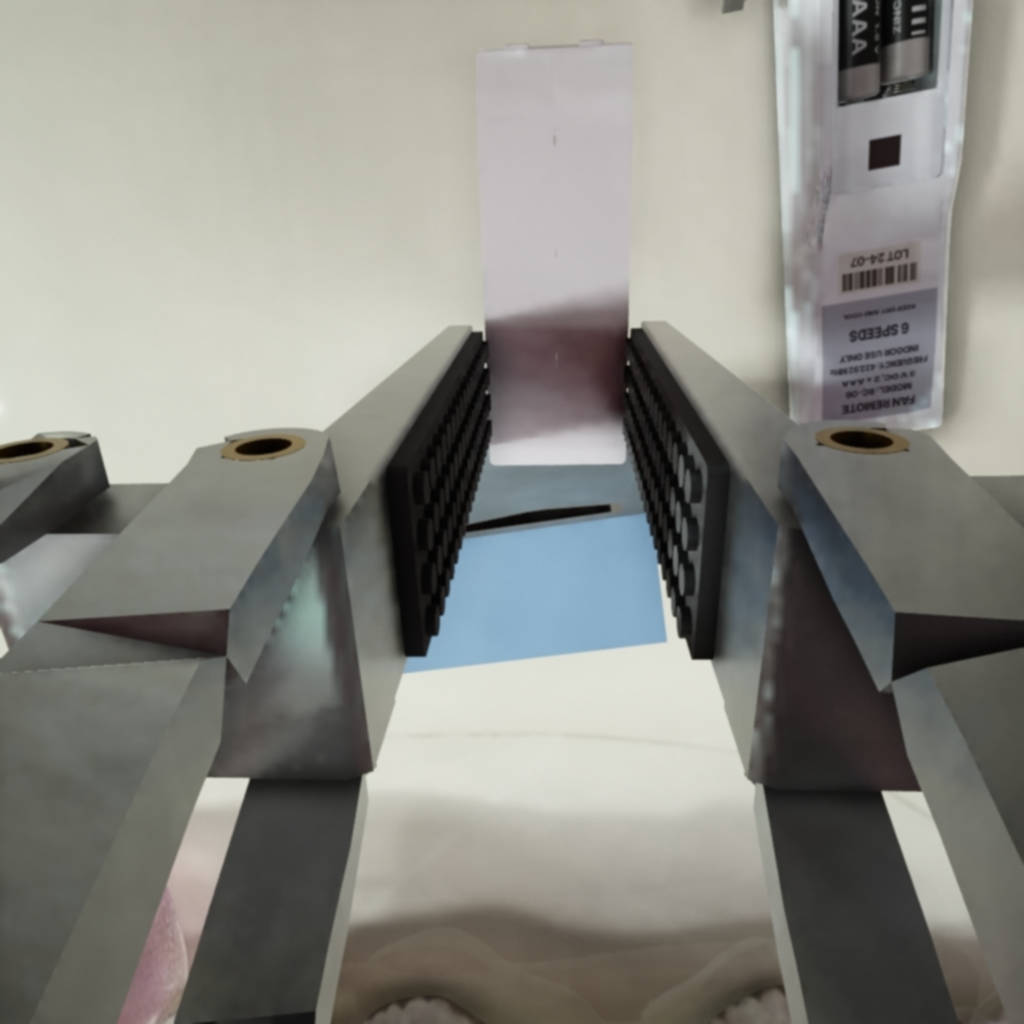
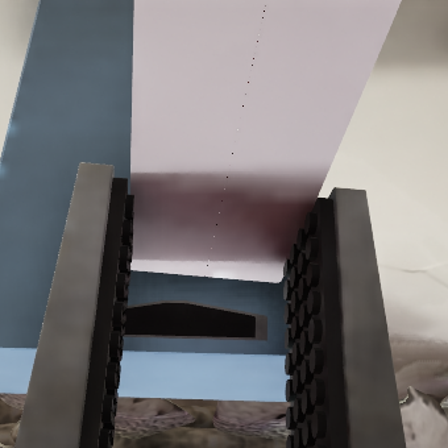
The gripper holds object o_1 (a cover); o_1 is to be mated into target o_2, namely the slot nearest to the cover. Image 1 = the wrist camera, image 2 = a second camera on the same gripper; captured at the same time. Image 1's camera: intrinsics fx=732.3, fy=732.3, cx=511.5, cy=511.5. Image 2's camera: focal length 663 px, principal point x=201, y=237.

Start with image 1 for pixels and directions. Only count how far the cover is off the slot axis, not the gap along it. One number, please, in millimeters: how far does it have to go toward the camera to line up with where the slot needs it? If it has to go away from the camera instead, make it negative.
+4.9 mm

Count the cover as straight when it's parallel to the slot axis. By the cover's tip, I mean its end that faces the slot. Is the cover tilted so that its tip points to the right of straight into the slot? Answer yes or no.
no

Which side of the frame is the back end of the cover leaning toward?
Right

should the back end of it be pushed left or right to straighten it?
left

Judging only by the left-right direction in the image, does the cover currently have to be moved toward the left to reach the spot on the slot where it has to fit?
Yes

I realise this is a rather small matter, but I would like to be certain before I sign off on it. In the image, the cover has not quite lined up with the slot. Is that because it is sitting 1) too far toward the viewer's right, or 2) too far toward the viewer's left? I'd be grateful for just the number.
1

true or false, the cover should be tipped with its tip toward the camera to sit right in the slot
false

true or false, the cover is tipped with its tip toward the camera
true
